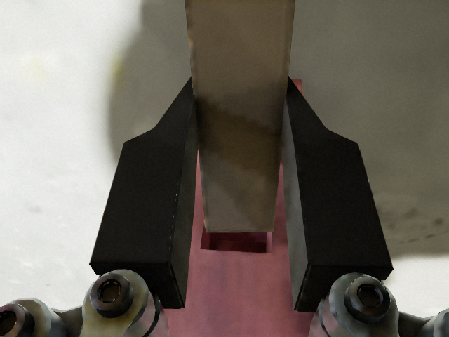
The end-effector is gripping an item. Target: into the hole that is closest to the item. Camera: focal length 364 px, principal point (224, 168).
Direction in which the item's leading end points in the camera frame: [0.03, 0.76, 0.64]
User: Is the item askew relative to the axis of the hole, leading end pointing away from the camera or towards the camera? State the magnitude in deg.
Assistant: Towards, 7°
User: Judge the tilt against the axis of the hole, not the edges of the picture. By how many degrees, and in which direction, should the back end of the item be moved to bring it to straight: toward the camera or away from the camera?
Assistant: 7°, toward the camera
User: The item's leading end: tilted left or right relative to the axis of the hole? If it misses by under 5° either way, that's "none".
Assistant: none
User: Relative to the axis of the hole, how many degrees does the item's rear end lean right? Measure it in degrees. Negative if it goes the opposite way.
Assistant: -1
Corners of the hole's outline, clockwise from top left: (206, 200), (271, 204), (271, 253), (200, 249)
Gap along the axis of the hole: 12 mm
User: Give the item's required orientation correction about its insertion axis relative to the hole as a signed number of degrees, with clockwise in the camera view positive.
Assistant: 4°
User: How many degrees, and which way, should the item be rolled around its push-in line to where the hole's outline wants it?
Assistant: 4° clockwise.
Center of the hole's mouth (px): (237, 225)
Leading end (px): (239, 211)
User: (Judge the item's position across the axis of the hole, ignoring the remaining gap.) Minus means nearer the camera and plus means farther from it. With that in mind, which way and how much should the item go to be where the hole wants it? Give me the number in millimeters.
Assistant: +2 mm
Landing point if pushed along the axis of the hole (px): (238, 230)
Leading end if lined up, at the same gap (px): (237, 206)
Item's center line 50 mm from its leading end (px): (239, 80)
